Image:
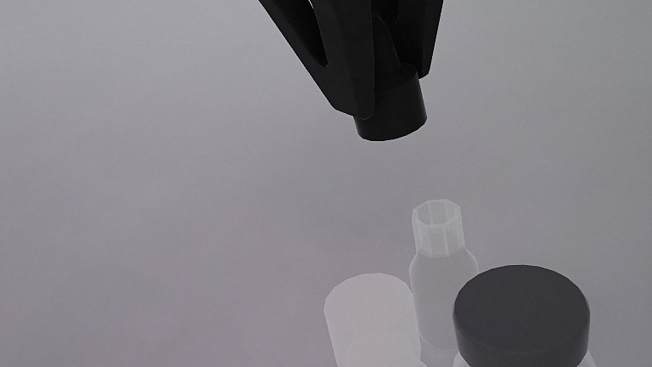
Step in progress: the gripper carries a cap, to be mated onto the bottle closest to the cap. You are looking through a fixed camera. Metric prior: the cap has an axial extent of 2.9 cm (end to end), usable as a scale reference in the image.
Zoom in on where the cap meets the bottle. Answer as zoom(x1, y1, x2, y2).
zoom(280, 0, 540, 260)
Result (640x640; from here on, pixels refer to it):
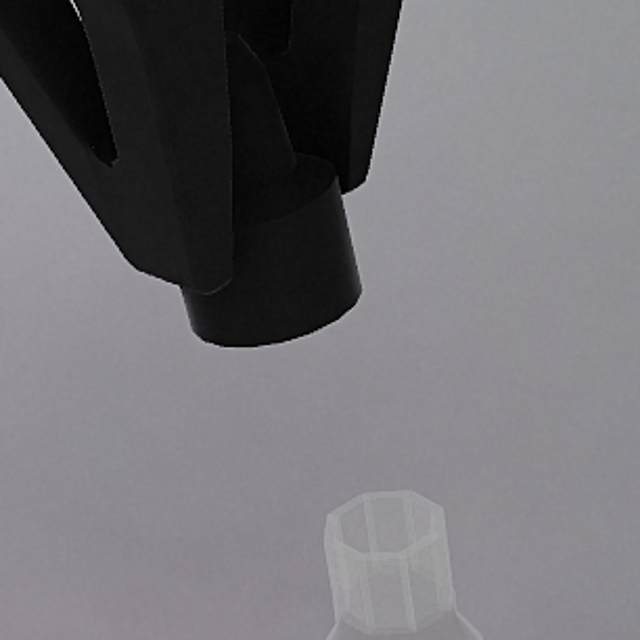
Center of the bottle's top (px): (383, 524)
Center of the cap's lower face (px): (276, 305)
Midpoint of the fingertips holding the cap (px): (251, 227)
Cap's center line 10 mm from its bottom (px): (253, 219)
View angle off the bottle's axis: 55.3°
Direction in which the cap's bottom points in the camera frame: [0.27, 0.84, 0.47]
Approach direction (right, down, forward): [0.18, 0.84, 0.52]
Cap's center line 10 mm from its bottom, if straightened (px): (262, 219)
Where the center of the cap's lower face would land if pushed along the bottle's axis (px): (310, 531)
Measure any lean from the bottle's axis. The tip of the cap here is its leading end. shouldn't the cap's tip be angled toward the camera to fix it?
no
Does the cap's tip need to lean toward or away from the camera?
It needs to lean away from the camera.
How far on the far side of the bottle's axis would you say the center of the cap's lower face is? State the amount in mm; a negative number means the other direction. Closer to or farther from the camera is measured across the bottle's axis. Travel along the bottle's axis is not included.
+0.6
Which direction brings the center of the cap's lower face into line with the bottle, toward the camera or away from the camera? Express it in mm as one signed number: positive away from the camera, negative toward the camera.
-0.6
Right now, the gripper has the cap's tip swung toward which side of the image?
Right
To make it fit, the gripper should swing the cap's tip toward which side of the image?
Left
